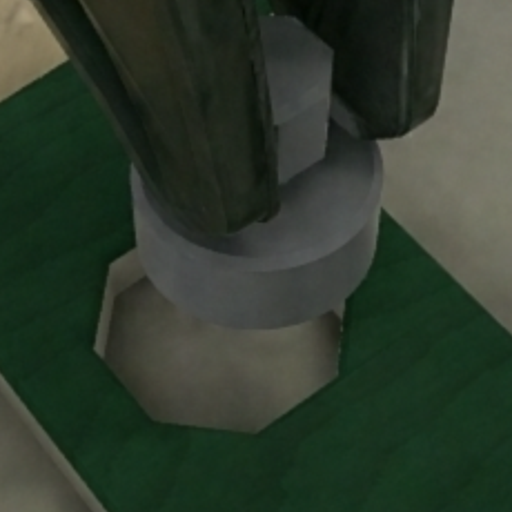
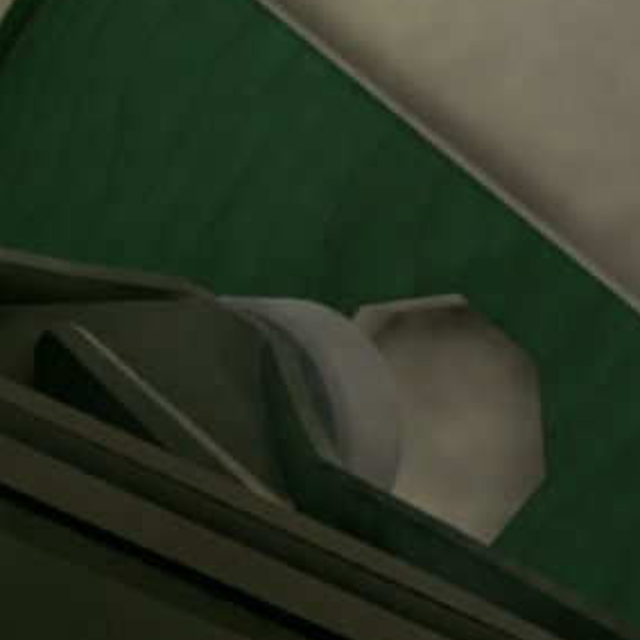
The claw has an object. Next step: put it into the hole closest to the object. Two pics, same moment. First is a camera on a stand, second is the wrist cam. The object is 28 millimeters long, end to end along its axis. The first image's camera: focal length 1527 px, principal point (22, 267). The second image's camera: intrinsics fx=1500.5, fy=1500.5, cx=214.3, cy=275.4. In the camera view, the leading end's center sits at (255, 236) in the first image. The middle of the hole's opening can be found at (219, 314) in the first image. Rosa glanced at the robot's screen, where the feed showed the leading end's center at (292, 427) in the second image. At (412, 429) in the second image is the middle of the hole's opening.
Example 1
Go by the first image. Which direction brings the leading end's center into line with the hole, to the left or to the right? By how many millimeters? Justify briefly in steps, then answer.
Leading end at (255, 236), hole at (219, 314)
Gap along the axis ≈ 18.5 mm
Pushed straight in, it lands at (254, 316)
Its miss has a component of 34.3 px to the right
Scale that way ≈ 8.38 px/mm
Offset = 34.3 / 8.38 = 4.1 mm
Final answer: left, 4.1 mm
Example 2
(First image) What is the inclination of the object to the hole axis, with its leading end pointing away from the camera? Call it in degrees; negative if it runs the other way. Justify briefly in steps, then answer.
Leading end at (255, 236)
10 mm back along its center line: (255, 179)
If it were straight, that would be at (255, 185)
The difference has a component of 7.0 px further from the camera
At about 7.98 px/mm, that's 7.0 / 7.98 = 0.9 mm
Its tail end leans asin(0.9 / 10) = 5° that way, so its leading end points nearer to the camera
Final answer: -5
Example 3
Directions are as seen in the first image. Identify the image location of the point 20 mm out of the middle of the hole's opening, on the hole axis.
(217, 227)
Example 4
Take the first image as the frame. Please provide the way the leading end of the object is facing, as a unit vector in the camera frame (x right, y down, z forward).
[0.12, 0.58, 0.81]
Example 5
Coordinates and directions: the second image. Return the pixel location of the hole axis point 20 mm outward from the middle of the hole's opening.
(319, 422)
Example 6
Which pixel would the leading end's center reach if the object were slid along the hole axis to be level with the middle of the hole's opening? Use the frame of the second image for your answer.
(379, 434)
